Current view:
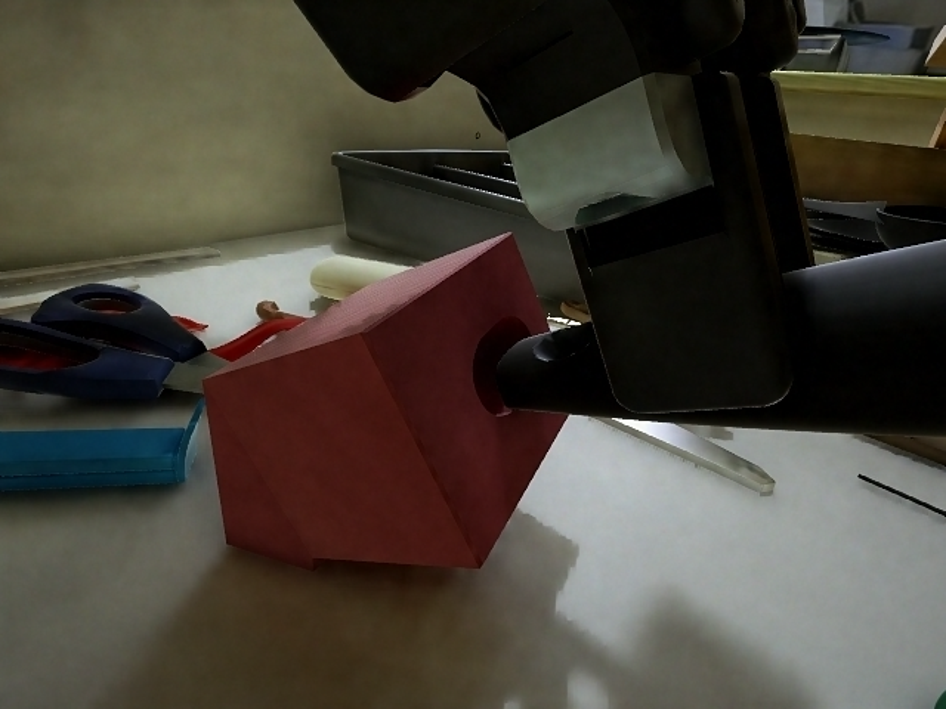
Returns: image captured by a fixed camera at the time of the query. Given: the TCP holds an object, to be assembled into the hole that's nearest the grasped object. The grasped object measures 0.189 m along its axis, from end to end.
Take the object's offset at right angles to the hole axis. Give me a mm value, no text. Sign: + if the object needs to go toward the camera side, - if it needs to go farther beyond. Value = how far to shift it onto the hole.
2
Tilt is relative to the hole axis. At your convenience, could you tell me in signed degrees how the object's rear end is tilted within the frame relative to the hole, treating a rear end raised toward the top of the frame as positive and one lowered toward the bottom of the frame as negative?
-5°
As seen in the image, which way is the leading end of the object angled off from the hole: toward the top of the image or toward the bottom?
top
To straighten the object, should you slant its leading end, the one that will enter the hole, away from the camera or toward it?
toward
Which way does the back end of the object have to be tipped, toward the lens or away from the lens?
Away from the lens
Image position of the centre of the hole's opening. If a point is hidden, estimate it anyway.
[507, 363]
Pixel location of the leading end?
[516, 371]
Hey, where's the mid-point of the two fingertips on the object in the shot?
[727, 361]
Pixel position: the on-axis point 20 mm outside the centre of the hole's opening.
[604, 343]
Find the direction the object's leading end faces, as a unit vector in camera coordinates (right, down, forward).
[-0.77, 0.09, 0.64]
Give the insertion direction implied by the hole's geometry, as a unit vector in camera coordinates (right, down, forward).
[-0.80, 0.18, 0.57]
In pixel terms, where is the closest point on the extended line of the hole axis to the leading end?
[509, 363]
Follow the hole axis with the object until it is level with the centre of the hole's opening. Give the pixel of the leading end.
[514, 372]
